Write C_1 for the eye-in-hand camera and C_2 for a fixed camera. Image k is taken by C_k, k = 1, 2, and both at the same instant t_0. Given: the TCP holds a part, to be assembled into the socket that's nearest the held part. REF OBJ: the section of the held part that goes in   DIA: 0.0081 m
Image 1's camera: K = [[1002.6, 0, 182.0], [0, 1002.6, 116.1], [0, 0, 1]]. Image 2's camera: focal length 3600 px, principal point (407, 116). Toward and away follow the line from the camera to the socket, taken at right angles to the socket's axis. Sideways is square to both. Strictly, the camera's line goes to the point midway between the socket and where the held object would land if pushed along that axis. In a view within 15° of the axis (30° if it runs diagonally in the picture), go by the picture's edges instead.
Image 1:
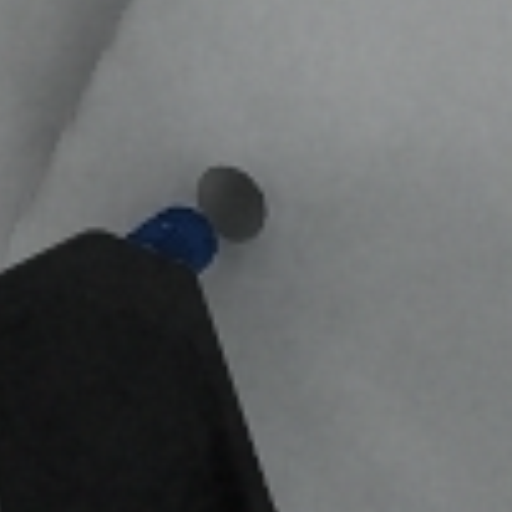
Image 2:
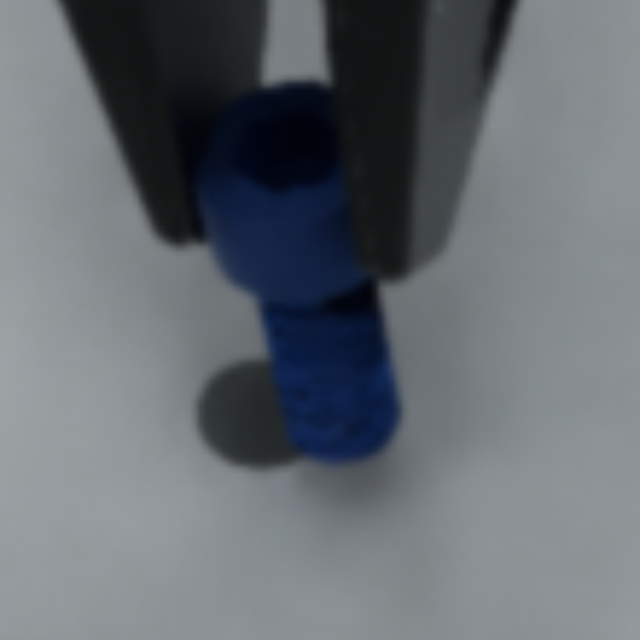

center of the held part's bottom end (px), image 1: (184, 238)
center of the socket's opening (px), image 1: (229, 204)
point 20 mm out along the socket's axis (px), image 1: (123, 279)
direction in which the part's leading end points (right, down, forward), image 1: [0.41, -0.22, 0.88]
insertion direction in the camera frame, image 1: [0.55, -0.29, 0.78]
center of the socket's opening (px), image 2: (261, 413)
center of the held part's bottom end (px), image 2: (344, 422)
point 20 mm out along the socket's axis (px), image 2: (265, 249)
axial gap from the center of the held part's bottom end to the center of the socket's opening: 3 mm
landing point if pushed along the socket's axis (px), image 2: (343, 442)
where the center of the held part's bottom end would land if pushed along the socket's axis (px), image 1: (196, 229)
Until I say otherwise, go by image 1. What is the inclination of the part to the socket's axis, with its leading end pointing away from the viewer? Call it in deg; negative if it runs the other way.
10.7
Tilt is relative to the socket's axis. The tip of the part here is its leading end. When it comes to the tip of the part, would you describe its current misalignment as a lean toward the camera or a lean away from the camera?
Away
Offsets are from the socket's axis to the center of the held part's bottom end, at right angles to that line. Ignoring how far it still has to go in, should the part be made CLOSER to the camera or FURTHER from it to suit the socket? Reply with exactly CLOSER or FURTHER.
CLOSER
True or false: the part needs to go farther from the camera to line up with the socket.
False
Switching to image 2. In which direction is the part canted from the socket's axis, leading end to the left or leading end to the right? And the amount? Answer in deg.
right, 9.2 degrees
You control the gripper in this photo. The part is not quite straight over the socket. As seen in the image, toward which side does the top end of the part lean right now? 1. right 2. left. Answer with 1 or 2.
2
